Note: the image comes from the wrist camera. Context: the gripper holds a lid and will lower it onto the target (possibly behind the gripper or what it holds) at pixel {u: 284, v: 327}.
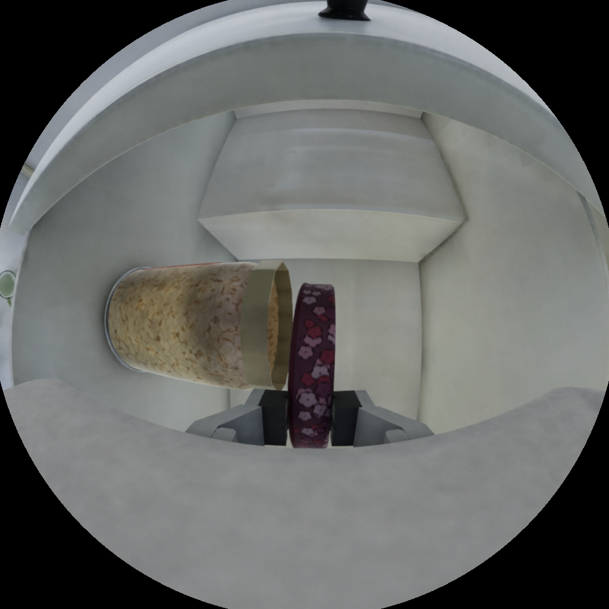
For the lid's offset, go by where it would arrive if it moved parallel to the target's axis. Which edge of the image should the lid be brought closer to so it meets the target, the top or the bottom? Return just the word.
top

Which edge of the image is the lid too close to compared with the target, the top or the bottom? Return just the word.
bottom

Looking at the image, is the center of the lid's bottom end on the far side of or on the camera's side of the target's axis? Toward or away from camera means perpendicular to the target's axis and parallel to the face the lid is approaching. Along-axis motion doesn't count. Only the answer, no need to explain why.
Camera's side

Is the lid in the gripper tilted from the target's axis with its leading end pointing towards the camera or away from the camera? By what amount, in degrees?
0°
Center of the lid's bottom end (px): [301, 366]
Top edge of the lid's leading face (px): [305, 285]
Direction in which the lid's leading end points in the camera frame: [-0.99, -0.03, 0.10]
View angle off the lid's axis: 84°
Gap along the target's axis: 15.1 mm
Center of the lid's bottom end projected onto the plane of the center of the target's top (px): [277, 364]
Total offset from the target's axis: 29.9 mm
